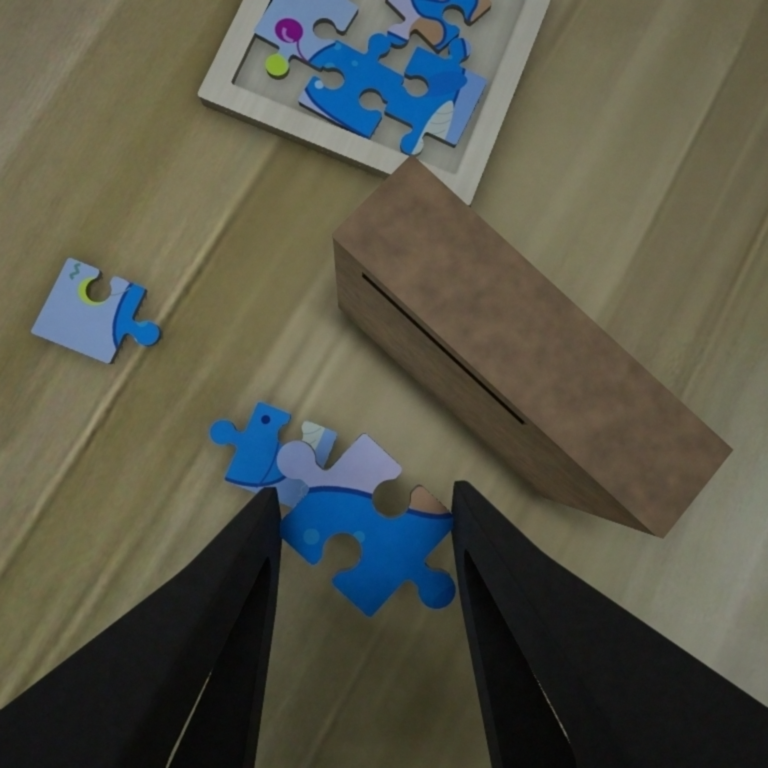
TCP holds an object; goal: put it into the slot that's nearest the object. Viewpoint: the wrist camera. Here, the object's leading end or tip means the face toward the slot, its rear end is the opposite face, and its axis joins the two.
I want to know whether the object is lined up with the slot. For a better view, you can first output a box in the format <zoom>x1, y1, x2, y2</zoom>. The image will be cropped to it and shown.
<zoom>280, 240, 710, 670</zoom>
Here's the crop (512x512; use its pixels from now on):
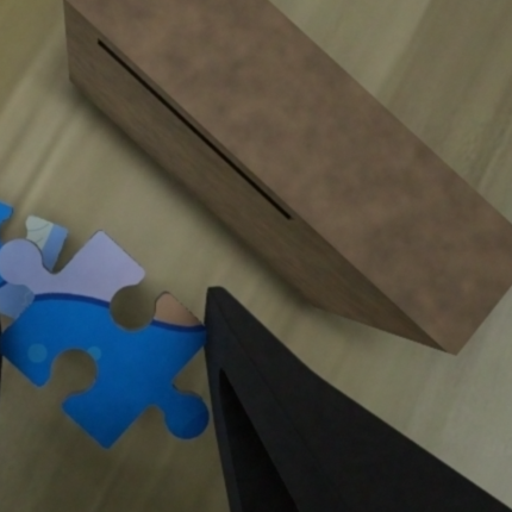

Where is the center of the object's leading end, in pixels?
(156,280)

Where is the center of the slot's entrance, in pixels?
(194,130)

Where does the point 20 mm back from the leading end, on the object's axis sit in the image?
(86,356)

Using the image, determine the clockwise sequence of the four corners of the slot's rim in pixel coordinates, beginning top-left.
(97,37), (294,219), (288,219), (97,43)

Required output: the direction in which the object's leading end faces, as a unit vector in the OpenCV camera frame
[0.68, -0.73, 0.03]

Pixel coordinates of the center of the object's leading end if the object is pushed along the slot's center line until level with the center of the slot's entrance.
(249,176)

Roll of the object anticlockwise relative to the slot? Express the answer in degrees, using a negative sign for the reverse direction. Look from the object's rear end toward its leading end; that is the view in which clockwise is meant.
-2

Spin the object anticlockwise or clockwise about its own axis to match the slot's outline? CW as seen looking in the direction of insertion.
Anticlockwise

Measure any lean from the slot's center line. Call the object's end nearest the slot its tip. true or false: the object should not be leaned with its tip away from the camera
false

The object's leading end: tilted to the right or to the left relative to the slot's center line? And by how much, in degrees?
Right, 1 degree
